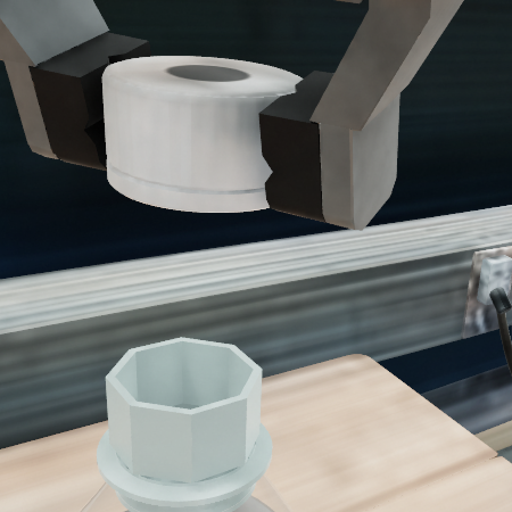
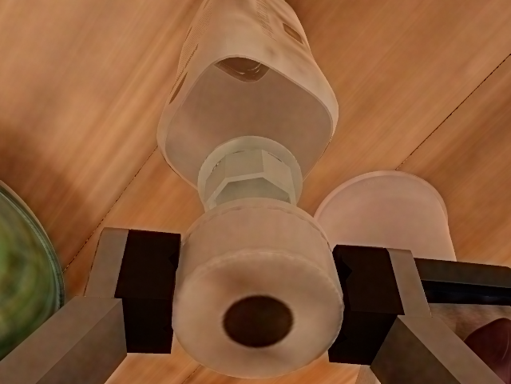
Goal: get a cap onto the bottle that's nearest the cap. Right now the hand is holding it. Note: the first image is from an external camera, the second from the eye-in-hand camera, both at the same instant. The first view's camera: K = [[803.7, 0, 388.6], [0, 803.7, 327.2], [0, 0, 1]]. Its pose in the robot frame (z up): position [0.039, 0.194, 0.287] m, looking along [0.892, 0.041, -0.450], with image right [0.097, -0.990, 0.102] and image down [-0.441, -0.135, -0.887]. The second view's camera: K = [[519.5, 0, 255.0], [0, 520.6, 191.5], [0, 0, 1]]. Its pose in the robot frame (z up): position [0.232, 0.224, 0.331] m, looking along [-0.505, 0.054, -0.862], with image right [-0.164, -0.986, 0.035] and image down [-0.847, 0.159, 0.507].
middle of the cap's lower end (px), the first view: (208, 181)
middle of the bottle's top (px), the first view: (186, 372)
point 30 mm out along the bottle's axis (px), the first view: (184, 207)
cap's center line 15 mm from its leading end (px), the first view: (208, 88)
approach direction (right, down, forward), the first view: [-0.10, 0.89, 0.45]
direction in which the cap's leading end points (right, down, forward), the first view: [-0.10, 0.89, 0.45]
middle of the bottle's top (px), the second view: (251, 214)
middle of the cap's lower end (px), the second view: (254, 261)
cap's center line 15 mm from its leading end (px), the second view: (257, 312)
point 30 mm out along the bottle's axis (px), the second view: (255, 288)
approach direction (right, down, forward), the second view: [-0.03, -0.51, 0.86]
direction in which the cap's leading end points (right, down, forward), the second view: [-0.04, -0.51, 0.86]
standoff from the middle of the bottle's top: 32 mm
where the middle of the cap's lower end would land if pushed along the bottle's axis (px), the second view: (250, 185)
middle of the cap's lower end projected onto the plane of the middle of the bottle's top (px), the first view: (208, 349)

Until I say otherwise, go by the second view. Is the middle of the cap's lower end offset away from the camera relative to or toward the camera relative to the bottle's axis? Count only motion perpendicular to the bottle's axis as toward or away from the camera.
toward

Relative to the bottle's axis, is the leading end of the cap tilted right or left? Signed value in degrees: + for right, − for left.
0

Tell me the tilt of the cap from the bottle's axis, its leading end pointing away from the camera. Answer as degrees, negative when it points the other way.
0
